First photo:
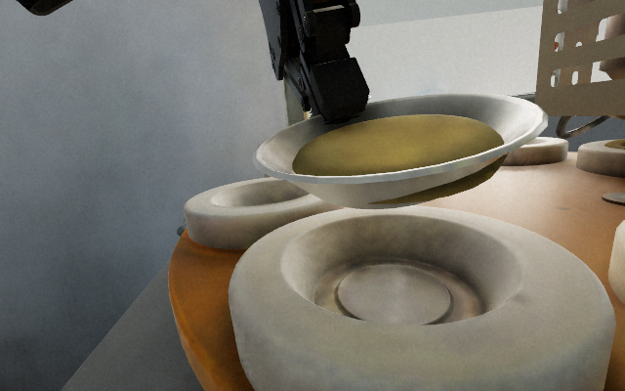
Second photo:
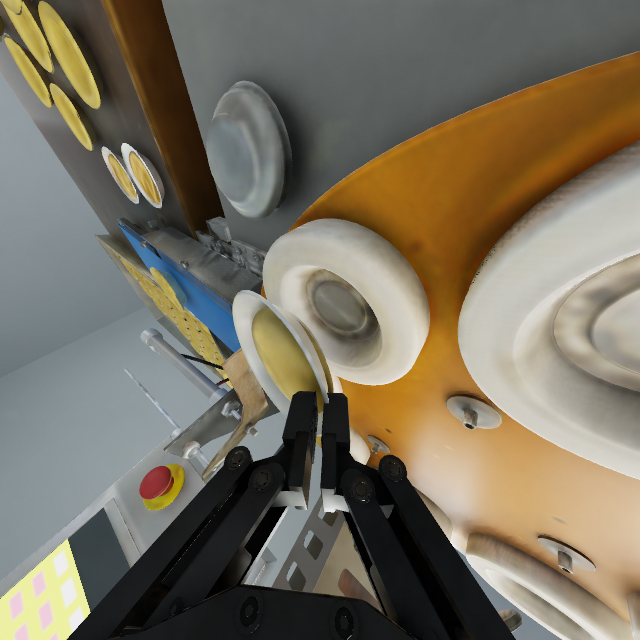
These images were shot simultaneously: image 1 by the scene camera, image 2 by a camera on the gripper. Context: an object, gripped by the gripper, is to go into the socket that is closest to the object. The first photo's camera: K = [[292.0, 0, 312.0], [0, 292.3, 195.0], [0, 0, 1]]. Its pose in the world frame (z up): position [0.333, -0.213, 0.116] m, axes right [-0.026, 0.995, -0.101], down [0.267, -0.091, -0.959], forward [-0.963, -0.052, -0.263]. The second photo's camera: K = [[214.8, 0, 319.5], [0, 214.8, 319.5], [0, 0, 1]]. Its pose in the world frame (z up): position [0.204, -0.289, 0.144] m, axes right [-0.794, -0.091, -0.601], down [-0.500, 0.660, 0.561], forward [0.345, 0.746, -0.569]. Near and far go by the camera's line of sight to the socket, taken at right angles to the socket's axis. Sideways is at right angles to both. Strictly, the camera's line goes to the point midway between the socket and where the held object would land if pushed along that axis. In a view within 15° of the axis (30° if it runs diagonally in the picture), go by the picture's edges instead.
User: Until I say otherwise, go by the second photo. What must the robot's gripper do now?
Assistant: Tilt the object's tail end 12° down in the image, pivoting on its leading end. Then slide it straight in.

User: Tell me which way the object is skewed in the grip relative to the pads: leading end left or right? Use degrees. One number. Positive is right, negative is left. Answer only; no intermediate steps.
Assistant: +42
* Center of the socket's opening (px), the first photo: (390, 250)
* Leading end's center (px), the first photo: (385, 171)
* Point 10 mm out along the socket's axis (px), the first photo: (389, 222)
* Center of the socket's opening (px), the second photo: (325, 322)
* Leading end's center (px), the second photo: (296, 351)
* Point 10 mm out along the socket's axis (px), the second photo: (315, 332)
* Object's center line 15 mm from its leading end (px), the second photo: (271, 366)
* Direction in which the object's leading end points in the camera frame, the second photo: [0.72, -0.40, 0.57]
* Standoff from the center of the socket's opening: 26.5 mm
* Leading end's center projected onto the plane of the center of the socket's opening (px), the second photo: (326, 322)
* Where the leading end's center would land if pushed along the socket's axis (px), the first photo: (388, 249)
